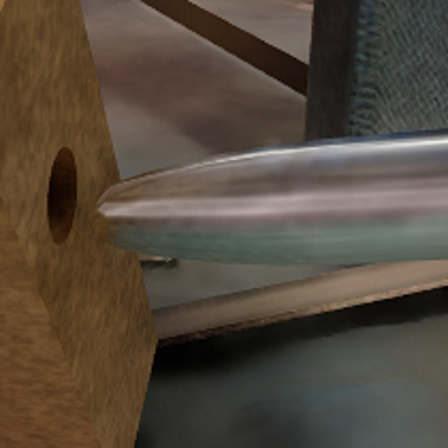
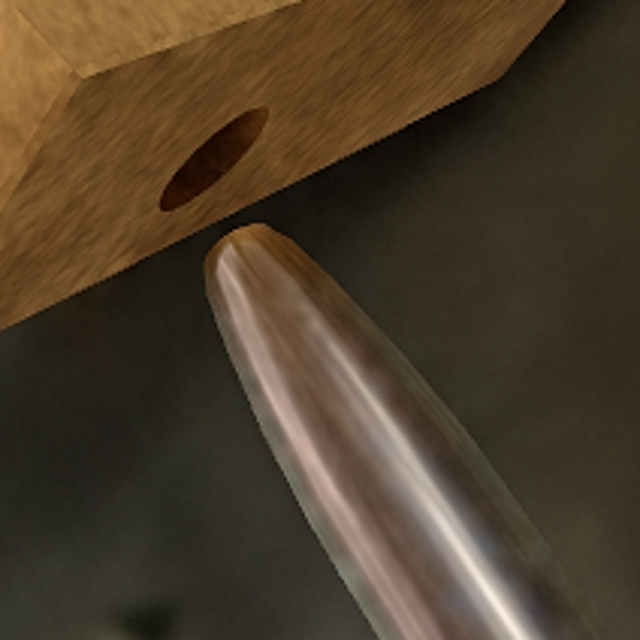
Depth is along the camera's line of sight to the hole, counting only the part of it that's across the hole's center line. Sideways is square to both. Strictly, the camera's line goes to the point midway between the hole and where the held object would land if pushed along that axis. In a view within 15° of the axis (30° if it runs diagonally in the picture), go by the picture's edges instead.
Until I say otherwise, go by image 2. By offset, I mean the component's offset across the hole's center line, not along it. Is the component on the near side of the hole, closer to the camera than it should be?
No
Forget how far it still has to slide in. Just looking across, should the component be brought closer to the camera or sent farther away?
closer
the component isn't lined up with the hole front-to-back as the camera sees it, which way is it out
back, away from the camera
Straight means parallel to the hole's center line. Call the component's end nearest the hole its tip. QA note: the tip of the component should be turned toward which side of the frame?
Left
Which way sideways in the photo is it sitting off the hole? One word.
left
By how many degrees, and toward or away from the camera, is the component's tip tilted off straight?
11.2 degrees, away from the camera.
